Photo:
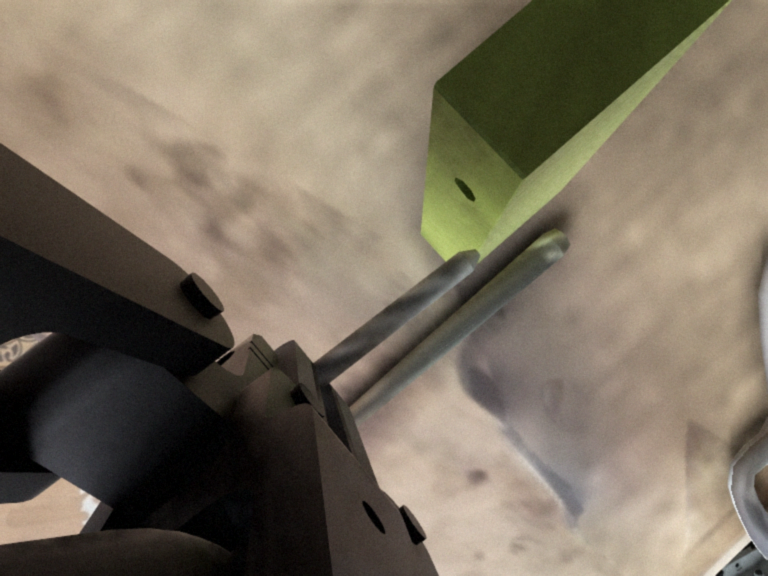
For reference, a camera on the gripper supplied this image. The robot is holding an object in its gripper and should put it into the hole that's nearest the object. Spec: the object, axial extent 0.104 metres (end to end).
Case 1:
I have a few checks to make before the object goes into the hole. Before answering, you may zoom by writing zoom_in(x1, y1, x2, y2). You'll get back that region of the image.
zoom_in(290, 100, 560, 370)
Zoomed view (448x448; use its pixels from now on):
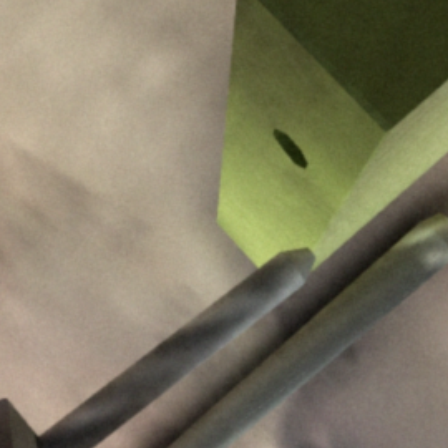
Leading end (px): [311, 253]
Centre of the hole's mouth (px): [290, 148]
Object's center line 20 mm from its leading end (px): [183, 351]
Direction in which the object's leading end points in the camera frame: [0.79, -0.61, 0.06]
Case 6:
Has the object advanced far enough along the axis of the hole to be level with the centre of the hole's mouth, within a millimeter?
No
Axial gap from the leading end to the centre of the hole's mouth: 5.0 mm
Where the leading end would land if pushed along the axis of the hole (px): [341, 227]
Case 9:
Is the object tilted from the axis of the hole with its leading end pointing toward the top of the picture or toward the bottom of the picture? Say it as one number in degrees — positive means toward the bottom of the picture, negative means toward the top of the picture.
4
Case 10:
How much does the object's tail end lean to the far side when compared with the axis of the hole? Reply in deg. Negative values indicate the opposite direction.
0
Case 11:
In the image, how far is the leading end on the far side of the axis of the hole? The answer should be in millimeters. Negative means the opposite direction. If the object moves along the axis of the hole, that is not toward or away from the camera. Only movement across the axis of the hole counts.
5.8
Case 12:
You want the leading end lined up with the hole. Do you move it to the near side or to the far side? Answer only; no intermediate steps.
Near side
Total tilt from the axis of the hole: 4 degrees
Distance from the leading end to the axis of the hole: 12.6 mm
